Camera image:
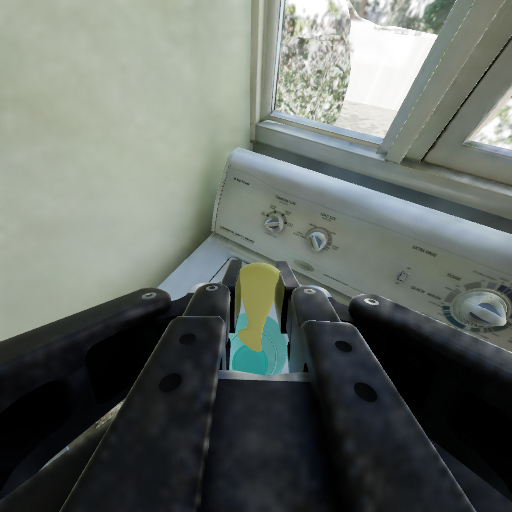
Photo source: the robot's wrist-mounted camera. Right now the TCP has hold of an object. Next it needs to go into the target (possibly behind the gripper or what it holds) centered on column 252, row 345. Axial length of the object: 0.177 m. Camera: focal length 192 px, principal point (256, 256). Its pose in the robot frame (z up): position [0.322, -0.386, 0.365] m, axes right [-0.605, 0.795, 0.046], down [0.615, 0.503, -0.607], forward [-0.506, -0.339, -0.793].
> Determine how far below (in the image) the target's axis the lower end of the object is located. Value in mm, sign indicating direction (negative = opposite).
7.5

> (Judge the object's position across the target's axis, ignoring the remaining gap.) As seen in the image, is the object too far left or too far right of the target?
Too far right

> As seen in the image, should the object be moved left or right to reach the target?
Left

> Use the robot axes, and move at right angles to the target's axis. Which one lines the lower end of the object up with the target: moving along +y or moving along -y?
-y

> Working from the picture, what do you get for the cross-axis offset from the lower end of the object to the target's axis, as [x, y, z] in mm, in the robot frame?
[-3.1, -8.4, 0.0]

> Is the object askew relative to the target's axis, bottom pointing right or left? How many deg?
1.0° right

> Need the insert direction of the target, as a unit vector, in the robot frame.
[0.00, 0.00, -1.00]

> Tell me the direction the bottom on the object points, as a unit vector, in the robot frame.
[-0.01, 0.02, -1.00]

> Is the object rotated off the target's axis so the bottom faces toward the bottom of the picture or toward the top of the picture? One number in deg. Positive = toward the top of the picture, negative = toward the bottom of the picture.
-0.4

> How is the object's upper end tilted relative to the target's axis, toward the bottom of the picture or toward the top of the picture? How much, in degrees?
0.4° up
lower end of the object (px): (256, 351)
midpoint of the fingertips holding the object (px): (258, 277)
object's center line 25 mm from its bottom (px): (257, 346)
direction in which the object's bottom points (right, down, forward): [-0.03, 0.61, 0.79]
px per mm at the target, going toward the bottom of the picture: 0.9

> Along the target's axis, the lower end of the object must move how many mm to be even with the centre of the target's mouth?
Hard to tell from nearly end-on: roughly 0 to 27 mm. A look from the side would settle it.
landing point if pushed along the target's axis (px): (256, 352)
